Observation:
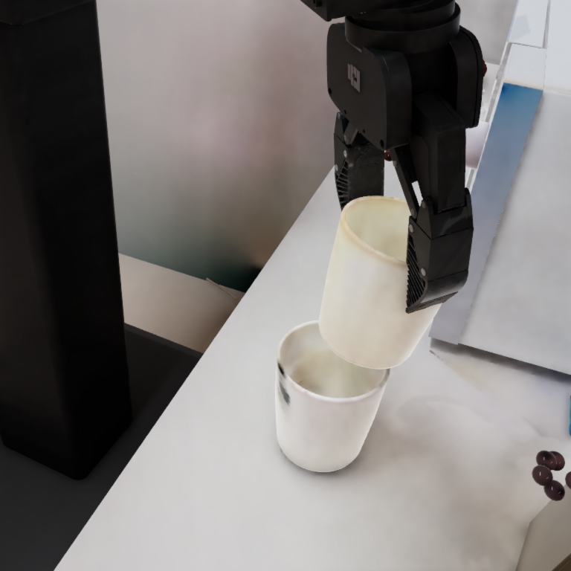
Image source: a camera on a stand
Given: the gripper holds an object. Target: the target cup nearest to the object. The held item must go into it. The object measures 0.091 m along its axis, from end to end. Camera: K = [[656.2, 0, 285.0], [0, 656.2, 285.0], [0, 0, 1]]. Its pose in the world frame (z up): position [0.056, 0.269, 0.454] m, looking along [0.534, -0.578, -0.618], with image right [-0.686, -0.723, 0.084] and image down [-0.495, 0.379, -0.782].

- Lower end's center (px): (364, 337)
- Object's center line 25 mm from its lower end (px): (374, 310)
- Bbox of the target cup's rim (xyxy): [280, 321, 387, 397]
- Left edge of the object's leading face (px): (319, 324)
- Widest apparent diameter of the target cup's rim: 108 px
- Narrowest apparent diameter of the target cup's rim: 74 px
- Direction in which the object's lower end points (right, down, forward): [-0.21, 0.79, 0.58]
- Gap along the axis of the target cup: 17.3 mm
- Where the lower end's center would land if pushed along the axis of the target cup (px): (360, 355)
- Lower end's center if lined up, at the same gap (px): (336, 339)
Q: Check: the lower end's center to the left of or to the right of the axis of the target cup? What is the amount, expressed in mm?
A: 18.2 mm right
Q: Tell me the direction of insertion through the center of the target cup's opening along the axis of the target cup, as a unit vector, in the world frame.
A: [0.00, 0.00, -1.00]
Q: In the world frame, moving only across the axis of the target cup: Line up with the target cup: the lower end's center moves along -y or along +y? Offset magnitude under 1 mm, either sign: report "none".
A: +y
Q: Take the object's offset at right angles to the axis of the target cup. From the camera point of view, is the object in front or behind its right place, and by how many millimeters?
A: Behind, 7.5 mm
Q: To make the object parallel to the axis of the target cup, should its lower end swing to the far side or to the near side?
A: Far side
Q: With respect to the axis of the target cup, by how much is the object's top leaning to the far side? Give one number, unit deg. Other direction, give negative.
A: 3.7
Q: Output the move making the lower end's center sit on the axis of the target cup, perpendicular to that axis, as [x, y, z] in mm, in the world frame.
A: [10.8, 16.5, 0.0]
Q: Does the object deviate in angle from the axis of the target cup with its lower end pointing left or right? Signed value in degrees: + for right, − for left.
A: -6.9
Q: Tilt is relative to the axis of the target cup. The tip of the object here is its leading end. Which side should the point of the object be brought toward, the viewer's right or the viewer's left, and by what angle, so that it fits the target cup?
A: The viewer's right, 6.9°
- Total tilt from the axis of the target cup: 7.9°
